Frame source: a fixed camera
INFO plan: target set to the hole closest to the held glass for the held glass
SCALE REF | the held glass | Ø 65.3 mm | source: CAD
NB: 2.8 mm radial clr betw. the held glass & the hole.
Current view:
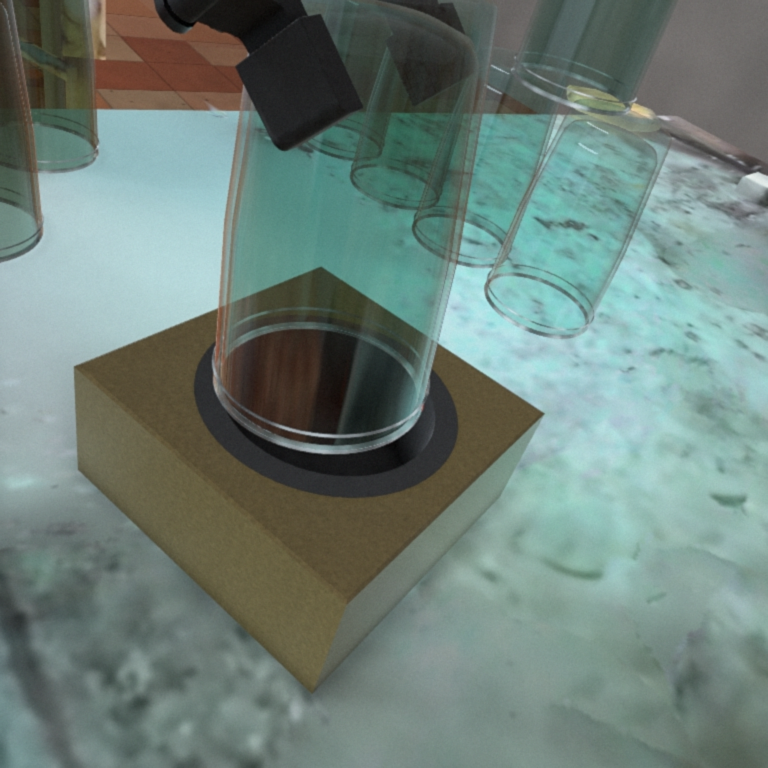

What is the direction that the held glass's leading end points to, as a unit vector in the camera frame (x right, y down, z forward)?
[-0.18, 0.79, 0.58]
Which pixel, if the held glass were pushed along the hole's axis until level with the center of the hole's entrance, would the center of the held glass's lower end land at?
[314, 408]
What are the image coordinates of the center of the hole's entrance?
[331, 394]
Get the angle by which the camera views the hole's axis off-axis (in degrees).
49.8
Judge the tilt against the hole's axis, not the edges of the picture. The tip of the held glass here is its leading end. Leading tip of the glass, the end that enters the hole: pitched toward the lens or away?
Toward the lens
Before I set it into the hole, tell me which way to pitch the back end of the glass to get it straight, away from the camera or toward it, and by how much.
Toward the camera by 2.8°
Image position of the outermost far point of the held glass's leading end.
[336, 329]
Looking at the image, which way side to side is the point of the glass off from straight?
Right
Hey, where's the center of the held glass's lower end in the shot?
[320, 383]
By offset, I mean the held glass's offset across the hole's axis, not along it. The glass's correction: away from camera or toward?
Away from the camera.
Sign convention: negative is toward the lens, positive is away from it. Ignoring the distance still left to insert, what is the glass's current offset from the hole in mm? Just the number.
-8.7
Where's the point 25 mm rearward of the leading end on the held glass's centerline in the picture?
[331, 313]
